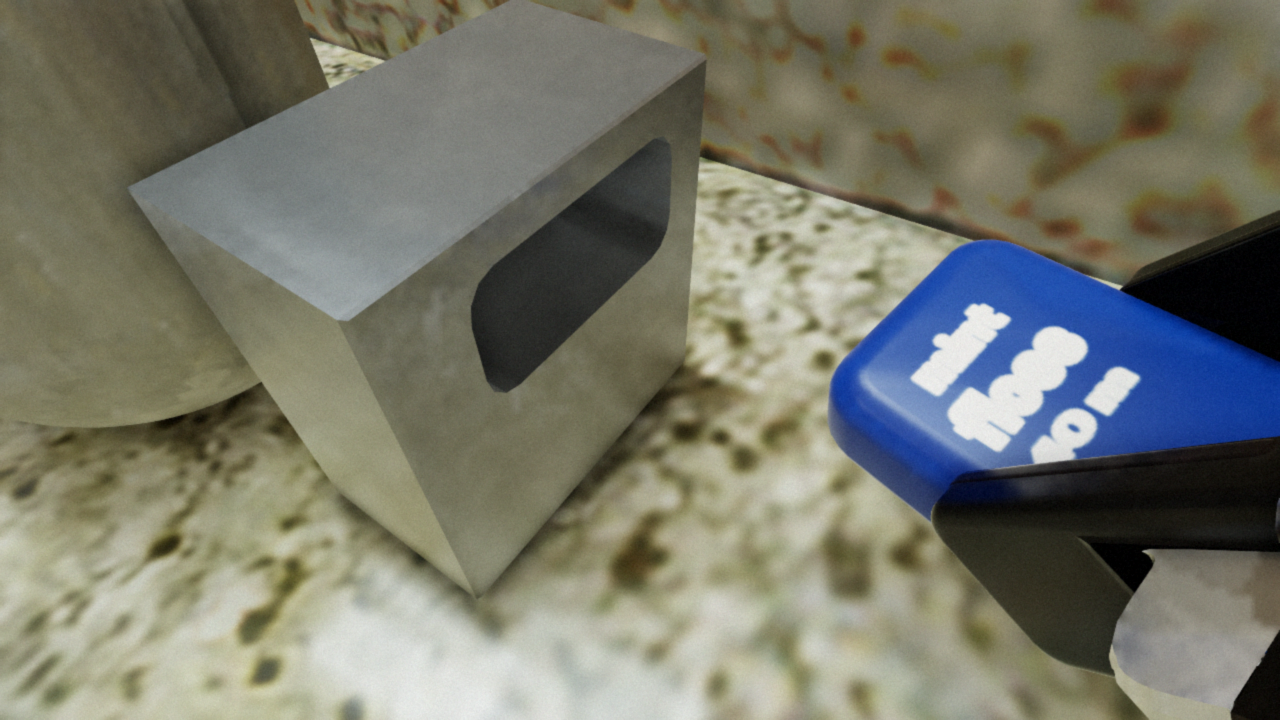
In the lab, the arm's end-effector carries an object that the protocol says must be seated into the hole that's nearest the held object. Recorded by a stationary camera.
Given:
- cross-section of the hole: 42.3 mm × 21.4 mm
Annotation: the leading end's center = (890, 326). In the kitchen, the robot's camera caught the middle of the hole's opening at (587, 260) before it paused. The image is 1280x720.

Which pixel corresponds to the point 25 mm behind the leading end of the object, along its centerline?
(1065, 431)
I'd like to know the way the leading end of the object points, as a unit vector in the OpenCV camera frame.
[-0.66, -0.54, 0.52]
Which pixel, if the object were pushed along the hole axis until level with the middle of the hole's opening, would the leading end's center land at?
(667, 231)
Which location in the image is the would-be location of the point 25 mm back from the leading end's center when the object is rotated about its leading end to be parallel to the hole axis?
(1078, 406)
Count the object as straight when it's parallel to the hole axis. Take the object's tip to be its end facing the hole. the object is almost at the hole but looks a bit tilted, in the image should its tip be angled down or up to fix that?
its tip should be angled down.
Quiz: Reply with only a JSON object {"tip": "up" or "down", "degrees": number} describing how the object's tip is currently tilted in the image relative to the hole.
{"tip": "up", "degrees": 8}
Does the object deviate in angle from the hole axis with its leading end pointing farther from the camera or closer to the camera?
farther
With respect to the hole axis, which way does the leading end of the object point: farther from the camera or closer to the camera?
farther
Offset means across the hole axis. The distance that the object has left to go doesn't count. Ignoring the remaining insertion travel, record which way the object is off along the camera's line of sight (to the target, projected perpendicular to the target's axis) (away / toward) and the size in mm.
Away, 20.4 mm
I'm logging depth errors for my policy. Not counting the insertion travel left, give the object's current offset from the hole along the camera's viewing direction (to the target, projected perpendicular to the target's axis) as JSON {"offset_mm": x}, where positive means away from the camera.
{"offset_mm": 20.4}
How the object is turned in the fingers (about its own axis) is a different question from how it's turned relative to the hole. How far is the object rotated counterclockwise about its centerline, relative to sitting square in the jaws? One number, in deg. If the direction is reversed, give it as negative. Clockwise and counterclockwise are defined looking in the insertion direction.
2
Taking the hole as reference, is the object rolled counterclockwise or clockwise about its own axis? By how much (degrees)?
counterclockwise, 13°
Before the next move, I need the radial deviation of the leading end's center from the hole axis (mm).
22.3 mm
